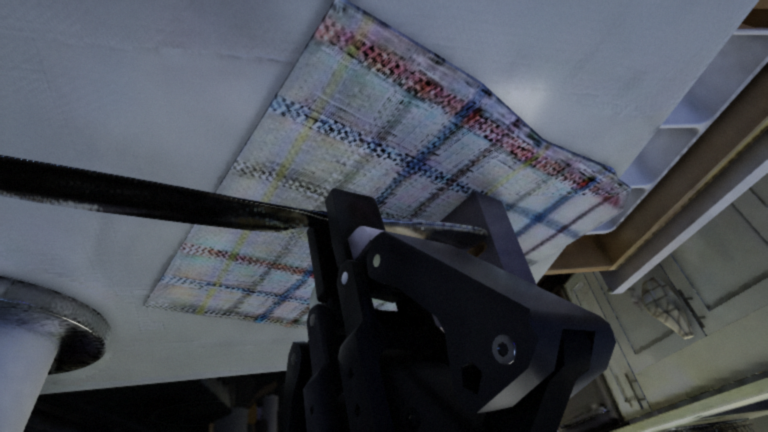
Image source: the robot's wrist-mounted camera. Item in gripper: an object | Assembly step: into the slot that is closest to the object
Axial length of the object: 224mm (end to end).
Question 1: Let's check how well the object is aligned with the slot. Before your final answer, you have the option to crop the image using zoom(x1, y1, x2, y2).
zoom(380, 140, 540, 300)
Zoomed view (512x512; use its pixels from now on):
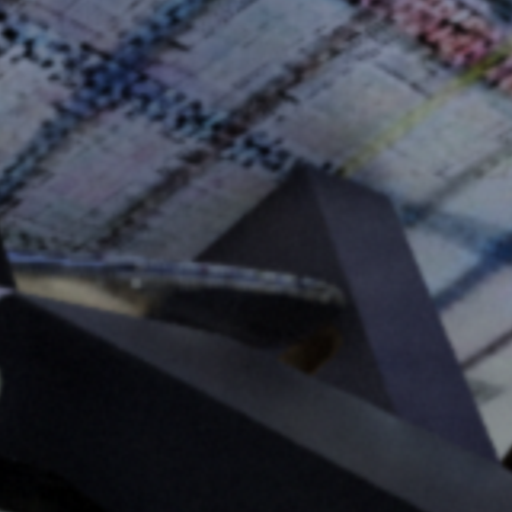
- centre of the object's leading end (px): [322, 321]
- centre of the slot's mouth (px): [293, 367]
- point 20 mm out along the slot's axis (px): [214, 342]
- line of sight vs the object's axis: 37°
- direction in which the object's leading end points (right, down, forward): [0.78, 0.13, 0.62]
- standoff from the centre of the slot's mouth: 1.9 mm
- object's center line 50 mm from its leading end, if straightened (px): [108, 247]
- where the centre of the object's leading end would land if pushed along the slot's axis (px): [329, 323]
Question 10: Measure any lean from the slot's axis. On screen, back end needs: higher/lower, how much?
Higher, 7°
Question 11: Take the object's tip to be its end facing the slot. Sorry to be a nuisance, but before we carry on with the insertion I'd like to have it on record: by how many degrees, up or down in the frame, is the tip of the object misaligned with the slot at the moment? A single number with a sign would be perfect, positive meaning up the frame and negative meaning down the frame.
+7°
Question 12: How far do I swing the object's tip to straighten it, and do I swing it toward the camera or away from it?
8°, toward the camera
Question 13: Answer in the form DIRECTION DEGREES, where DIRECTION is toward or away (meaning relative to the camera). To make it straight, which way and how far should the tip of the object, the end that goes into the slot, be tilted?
toward 8
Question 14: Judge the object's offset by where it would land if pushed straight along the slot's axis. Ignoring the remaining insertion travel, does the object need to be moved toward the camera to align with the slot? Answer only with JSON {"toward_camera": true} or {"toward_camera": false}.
{"toward_camera": false}
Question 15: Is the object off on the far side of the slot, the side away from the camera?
No
